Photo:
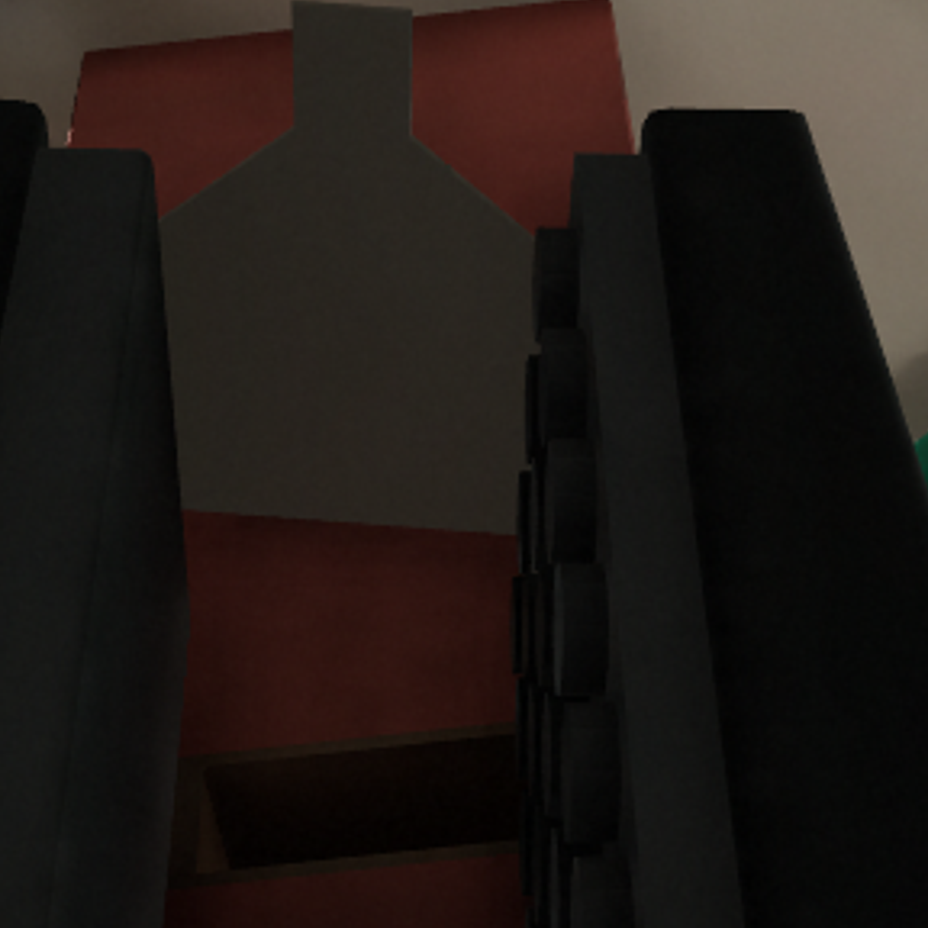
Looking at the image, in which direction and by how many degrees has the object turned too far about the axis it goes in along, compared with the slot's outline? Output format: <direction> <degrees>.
clockwise 6.9
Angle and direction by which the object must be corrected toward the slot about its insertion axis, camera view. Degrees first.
6.9° counterclockwise
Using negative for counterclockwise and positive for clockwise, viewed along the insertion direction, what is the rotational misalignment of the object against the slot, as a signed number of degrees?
+6.9°
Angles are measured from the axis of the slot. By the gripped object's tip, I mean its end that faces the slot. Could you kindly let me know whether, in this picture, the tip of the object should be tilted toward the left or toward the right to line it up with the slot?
The tip should be tilted toward the right.
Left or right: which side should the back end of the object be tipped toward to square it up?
Left
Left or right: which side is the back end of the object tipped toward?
Right
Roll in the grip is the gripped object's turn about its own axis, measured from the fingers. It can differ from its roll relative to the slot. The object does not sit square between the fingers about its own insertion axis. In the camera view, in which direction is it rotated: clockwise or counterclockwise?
Clockwise
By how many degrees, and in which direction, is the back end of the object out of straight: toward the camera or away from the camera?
2.0°, toward the camera
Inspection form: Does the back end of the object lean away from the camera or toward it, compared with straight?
The back end leans 2.0° toward the camera.
